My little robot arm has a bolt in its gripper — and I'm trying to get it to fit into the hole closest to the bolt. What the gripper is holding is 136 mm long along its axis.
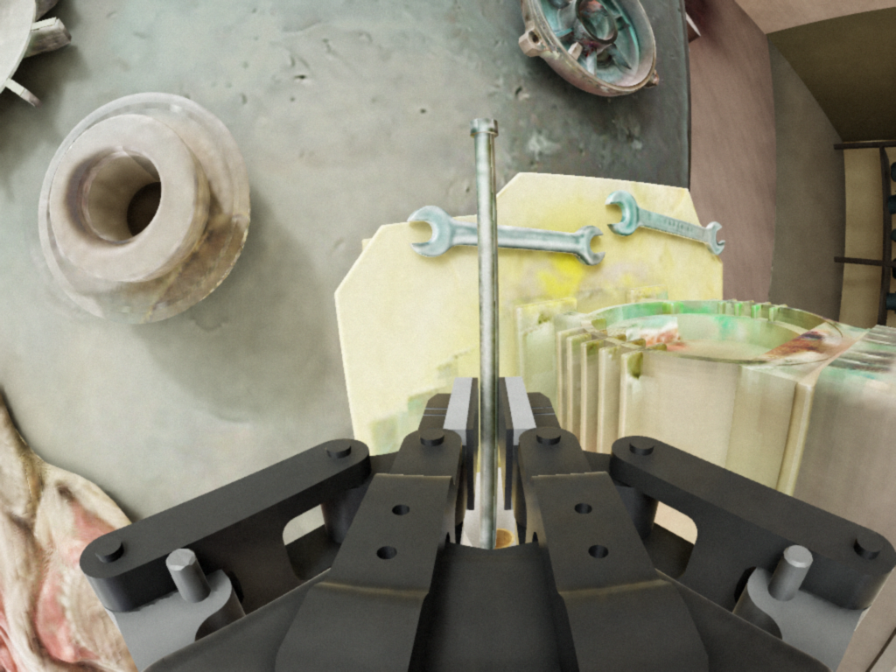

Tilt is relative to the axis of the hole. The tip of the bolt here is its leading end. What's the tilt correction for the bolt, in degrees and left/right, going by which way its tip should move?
3° right
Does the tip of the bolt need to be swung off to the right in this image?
Yes.
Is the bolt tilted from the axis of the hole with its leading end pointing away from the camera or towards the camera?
Towards
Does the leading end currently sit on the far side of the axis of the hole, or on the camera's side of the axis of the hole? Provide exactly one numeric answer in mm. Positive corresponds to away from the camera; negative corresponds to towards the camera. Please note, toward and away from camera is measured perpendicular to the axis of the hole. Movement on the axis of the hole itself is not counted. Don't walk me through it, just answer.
-6
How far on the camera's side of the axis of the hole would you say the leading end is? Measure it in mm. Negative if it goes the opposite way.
6
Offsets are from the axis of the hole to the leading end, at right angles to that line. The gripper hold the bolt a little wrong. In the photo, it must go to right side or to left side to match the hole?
Right side
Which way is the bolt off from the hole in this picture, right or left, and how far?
Left, 4 mm
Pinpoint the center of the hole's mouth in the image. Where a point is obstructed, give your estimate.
(497, 538)
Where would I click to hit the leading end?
(487, 545)
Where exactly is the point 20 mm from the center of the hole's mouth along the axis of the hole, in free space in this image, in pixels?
(495, 493)
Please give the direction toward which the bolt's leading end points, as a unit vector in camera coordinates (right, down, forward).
[0.02, 0.99, 0.16]
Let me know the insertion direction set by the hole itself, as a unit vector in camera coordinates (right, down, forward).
[0.09, 0.98, 0.20]
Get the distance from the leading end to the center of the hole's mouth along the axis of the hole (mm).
2 mm
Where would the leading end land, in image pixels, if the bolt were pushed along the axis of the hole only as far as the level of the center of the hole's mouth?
(487, 549)
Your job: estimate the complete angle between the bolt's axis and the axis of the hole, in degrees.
4 degrees
